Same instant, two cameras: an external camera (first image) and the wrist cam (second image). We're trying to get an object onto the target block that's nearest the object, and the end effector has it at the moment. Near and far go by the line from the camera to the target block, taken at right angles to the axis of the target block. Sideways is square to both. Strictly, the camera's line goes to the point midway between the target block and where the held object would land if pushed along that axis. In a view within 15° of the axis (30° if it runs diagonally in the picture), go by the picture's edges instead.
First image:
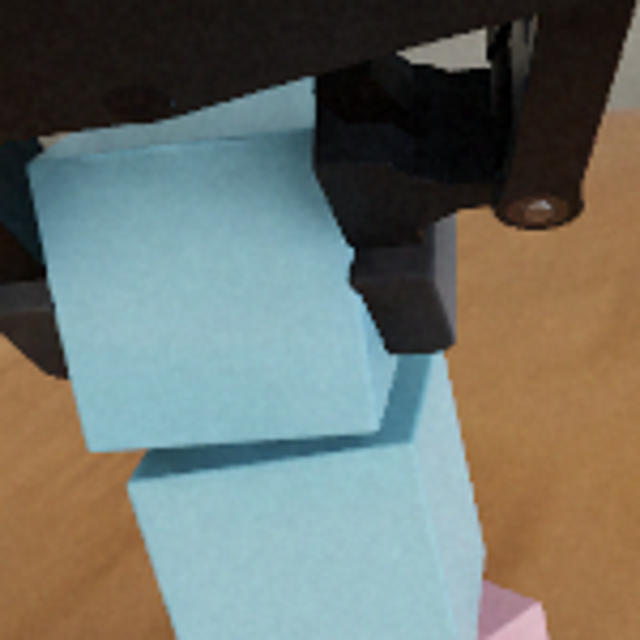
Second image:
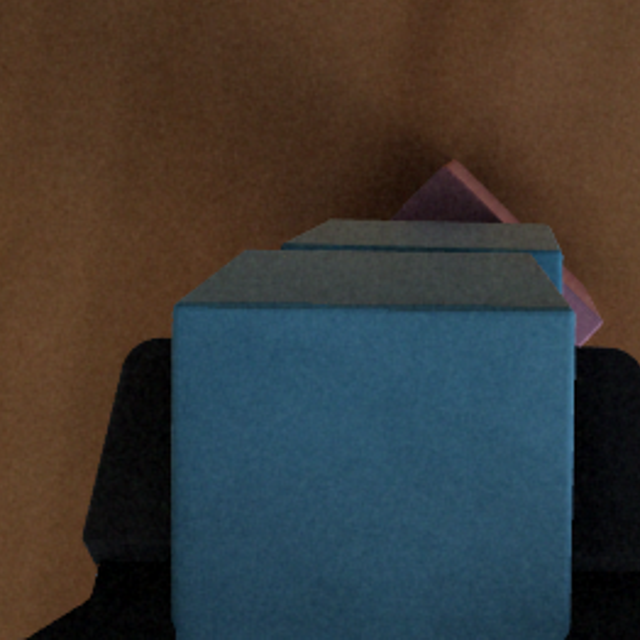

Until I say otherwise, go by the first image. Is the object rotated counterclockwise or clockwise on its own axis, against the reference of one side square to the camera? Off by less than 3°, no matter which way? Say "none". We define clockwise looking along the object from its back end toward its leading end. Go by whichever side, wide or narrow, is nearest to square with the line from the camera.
clockwise
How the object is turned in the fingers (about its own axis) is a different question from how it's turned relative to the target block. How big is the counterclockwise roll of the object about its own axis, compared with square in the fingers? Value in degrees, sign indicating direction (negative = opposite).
1
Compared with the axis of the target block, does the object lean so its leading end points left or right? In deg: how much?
left, 4°
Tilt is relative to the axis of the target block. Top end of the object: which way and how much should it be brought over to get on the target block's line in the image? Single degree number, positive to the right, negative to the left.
-4°
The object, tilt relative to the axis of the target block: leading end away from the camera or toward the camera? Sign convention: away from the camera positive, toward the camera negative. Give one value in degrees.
2
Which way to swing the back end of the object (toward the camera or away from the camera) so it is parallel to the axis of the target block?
away
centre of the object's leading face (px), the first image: [259, 383]
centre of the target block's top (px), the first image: [291, 400]
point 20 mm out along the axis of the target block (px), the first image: [248, 224]
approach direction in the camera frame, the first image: [0.16, 0.90, 0.40]
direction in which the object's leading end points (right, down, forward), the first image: [0.09, 0.90, 0.42]
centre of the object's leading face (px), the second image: [386, 394]
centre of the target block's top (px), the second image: [417, 388]
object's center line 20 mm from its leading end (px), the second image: [377, 460]
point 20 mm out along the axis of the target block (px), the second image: [398, 446]
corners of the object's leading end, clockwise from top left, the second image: [242, 248], [533, 252], [528, 540], [240, 535]
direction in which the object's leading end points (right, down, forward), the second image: [0.01, -0.04, 1.00]
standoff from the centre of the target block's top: 2.6 mm
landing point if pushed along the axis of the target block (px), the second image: [388, 388]
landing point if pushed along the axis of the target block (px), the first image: [264, 405]
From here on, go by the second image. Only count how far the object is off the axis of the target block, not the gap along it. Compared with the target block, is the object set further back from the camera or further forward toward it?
Further back
